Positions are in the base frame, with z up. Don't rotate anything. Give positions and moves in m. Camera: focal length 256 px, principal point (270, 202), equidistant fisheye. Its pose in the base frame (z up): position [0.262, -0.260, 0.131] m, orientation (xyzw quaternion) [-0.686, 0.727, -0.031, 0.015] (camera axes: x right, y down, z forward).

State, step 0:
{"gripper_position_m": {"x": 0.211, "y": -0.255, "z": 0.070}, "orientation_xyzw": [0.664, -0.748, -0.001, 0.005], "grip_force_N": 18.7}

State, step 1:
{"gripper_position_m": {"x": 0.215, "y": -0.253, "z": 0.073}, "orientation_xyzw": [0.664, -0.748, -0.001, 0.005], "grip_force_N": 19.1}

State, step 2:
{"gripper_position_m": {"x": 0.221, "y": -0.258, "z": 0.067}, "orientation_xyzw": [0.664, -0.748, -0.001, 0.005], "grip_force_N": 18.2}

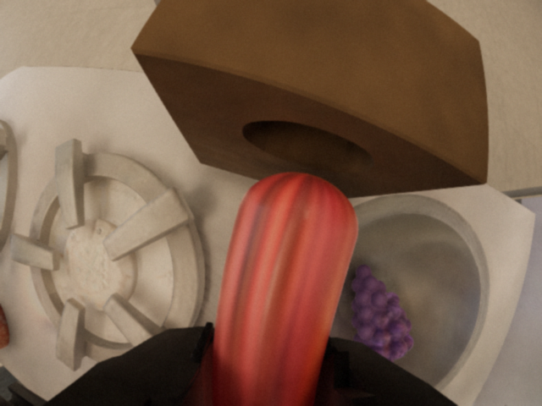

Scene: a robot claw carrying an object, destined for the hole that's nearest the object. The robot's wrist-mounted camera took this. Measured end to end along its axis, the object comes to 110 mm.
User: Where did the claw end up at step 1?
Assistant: {"x": 0.215, "y": -0.253, "z": 0.073}
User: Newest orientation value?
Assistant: [0.664, -0.748, -0.001, 0.005]
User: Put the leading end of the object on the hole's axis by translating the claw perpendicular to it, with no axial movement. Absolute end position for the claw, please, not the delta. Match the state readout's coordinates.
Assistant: {"x": 0.221, "y": -0.259, "z": 0.065}
